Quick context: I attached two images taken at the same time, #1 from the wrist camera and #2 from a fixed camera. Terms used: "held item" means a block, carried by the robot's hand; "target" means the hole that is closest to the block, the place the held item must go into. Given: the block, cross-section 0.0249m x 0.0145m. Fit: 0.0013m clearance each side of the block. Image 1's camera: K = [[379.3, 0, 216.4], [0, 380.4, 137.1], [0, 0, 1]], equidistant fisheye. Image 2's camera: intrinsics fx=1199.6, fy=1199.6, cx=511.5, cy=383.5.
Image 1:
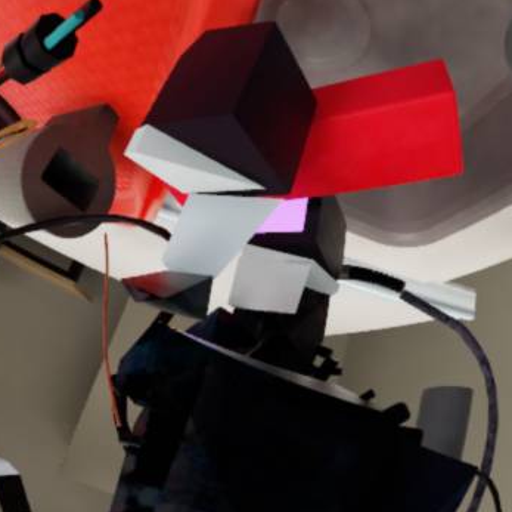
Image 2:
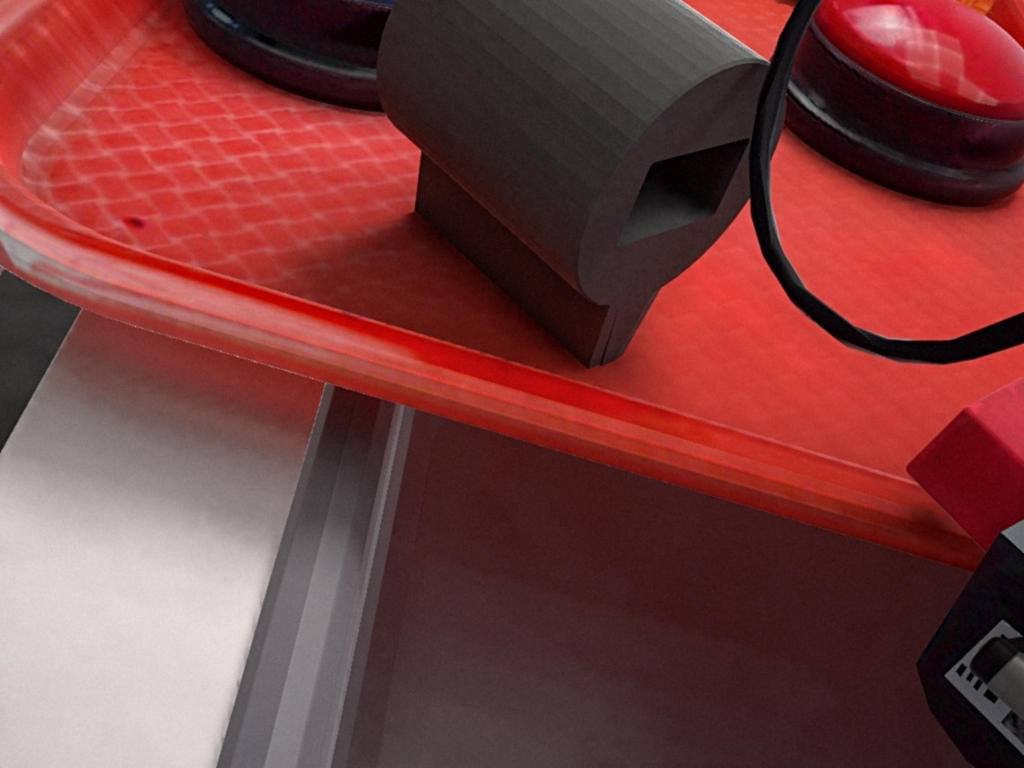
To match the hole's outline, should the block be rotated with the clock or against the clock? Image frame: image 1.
against

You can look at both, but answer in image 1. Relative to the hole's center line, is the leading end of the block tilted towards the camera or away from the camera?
towards

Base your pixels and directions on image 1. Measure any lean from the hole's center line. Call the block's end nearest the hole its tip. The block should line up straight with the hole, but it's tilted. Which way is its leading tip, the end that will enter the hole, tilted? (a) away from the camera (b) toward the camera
b

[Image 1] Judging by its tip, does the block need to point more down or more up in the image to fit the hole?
up

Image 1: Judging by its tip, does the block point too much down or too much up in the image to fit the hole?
down
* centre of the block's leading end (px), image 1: (172, 170)
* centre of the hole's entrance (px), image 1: (72, 180)
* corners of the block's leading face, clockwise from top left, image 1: (160, 126), (198, 180), (184, 212), (141, 157)
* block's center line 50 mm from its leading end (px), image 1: (325, 142)
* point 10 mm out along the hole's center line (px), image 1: (85, 180)
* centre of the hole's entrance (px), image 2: (685, 191)
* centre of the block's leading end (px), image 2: (964, 420)
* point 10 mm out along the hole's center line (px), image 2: (726, 224)
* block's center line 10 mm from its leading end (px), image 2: (1013, 468)
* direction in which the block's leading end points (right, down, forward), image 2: [-0.61, -0.71, 0.35]
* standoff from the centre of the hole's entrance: 60 mm
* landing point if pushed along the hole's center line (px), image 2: (688, 199)
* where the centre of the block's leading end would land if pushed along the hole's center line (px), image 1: (71, 173)
